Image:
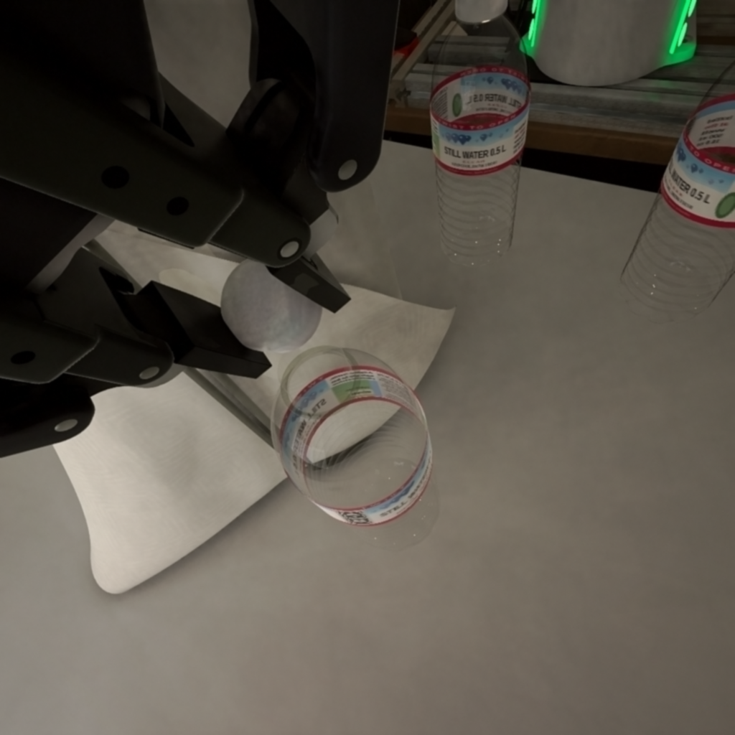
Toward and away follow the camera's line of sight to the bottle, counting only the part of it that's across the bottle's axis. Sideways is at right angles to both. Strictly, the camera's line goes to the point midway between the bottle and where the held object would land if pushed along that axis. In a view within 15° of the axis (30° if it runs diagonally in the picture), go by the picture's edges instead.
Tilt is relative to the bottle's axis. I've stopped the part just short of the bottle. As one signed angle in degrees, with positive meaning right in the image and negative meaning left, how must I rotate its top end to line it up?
17°
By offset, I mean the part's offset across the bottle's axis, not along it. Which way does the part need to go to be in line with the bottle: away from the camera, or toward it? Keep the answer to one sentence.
It needs to go toward the camera.
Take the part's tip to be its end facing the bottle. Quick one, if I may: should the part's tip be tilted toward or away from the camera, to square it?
Toward
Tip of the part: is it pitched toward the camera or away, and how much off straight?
Away, 24°
